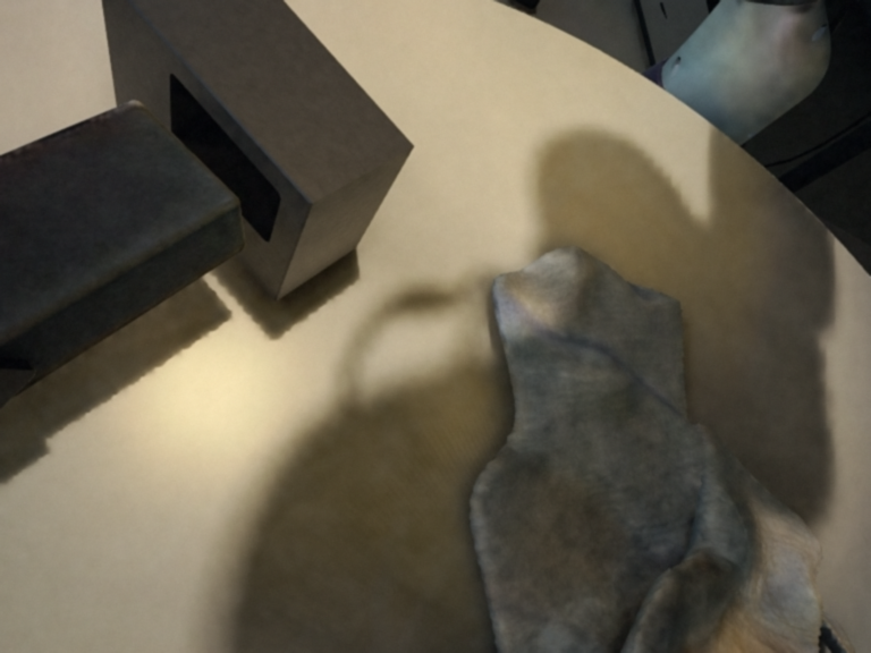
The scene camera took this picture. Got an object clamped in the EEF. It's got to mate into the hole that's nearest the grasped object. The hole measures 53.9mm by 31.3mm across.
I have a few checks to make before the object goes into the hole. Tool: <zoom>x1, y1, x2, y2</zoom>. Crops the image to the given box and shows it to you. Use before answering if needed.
<zoom>0, 0, 420, 420</zoom>
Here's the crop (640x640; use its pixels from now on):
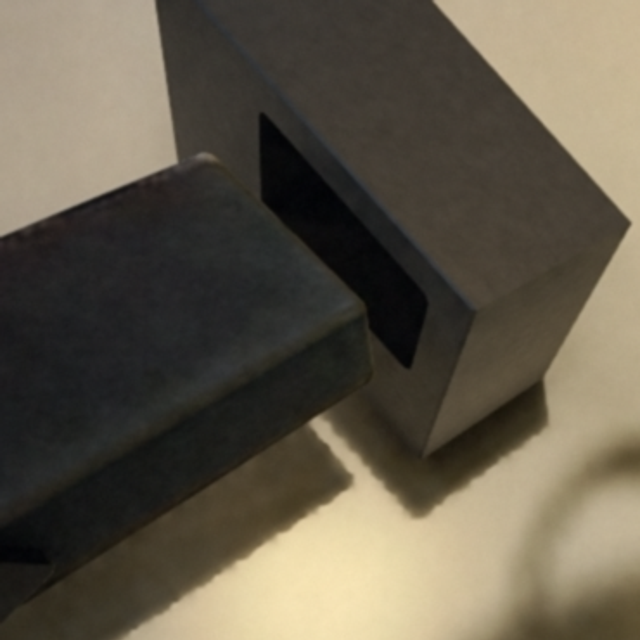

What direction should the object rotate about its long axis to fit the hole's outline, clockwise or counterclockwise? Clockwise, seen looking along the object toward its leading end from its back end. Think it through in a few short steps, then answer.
Across its leading end, its midline runs from (225,195) to (376,342)
Matched to the hole, that would run from (221,183) to (376,351)
So it's rolled about 9° counterclockwise
So: Clockwise

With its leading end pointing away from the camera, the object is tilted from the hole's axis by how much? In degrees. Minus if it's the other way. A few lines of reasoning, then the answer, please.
If it were straight, the object would be seen about 68° from end-on
It's seen about 72° from end-on
Its back end leans 72 - 68 = 4° away from the camera, so its leading end points towards the camera
So: -4

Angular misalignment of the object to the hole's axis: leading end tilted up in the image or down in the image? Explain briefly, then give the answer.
Leading end at (299,267)
50 mm back along its center line: (68,389)
If it were straight, that would be at (59,375)
The difference has a component of 17.4 px down in the image
At about 6.09 px/mm, that's 17.4 / 6.09 = 2.9 mm
Its back end leans asin(2.9 / 50) = 3° that way, so its leading end points up in the image
So: Up
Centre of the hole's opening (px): (339,249)
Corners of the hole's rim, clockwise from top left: (258,106), (430,298), (409,373), (260,207)
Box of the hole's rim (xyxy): [258, 106, 430, 373]
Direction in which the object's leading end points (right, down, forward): [0.65, -0.60, 0.47]
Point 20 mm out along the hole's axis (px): (259,285)
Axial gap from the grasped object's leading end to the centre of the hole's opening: 10.4 mm
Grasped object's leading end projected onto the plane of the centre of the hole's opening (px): (339,249)
